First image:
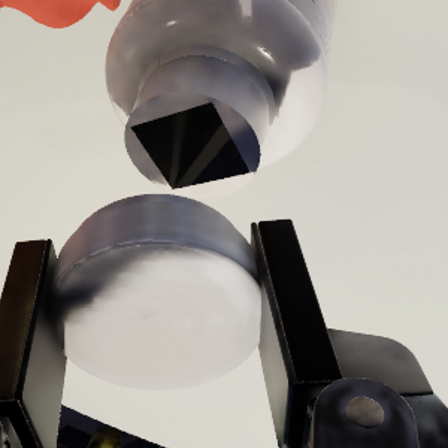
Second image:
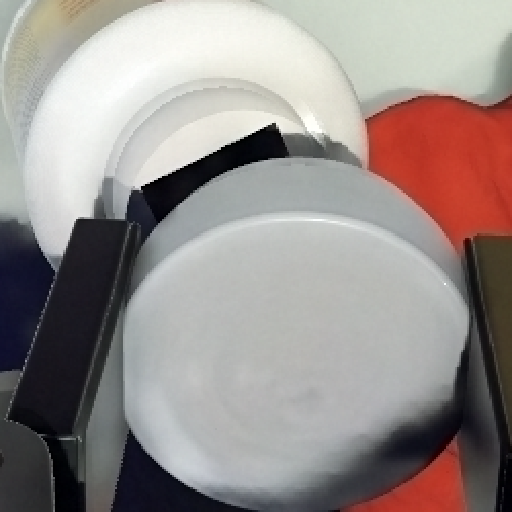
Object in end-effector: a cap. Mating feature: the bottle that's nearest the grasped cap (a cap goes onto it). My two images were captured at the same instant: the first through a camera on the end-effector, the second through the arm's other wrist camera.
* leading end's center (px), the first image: [155, 268]
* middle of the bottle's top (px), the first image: [190, 150]
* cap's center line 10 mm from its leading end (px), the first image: [156, 303]
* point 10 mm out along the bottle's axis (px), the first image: [180, 180]
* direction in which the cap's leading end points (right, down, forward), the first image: [0.04, -0.66, 0.75]
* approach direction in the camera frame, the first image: [0.29, -0.78, 0.56]
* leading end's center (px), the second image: [298, 290]
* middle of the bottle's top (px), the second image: [236, 216]
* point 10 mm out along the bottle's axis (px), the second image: [253, 241]
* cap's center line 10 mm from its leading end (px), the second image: [297, 342]
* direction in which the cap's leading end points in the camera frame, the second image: [-0.04, -0.38, 0.92]
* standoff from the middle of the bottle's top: 3.26 cm
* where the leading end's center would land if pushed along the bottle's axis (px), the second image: [235, 201]
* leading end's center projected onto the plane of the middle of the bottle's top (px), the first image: [191, 157]

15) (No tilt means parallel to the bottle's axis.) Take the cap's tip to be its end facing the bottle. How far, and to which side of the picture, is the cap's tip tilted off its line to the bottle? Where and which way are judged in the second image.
16° to the right

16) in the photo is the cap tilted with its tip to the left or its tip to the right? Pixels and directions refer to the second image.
right

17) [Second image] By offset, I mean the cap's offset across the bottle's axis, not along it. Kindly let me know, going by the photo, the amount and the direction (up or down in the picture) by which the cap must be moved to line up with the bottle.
Down, 2.4 mm

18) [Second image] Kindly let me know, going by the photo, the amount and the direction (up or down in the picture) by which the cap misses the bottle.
Up, 2.4 mm

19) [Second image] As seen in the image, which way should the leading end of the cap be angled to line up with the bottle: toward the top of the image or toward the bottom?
bottom

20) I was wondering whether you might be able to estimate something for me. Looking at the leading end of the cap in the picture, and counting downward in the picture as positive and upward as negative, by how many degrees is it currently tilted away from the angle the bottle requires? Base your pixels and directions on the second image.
-10°

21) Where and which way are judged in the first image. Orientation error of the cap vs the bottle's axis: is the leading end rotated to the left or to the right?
left

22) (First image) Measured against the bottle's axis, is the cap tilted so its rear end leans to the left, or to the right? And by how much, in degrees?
right, 12 deg
